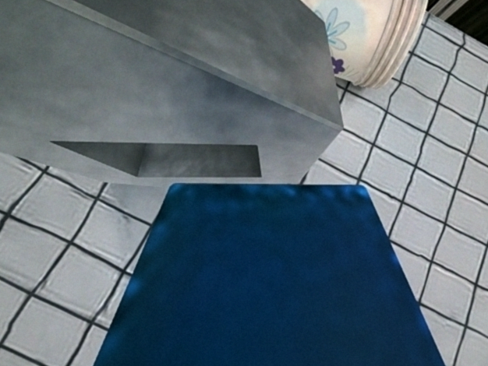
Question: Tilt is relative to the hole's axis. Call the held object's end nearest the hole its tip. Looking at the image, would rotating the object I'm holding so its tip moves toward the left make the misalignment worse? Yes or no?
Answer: No
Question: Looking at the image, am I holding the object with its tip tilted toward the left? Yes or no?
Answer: No
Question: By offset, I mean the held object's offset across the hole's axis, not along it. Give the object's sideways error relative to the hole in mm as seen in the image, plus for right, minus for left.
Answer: +30.6 mm
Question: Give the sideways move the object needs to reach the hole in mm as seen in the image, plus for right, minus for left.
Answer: -30.6 mm
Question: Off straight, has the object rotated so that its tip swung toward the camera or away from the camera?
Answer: Away from the camera
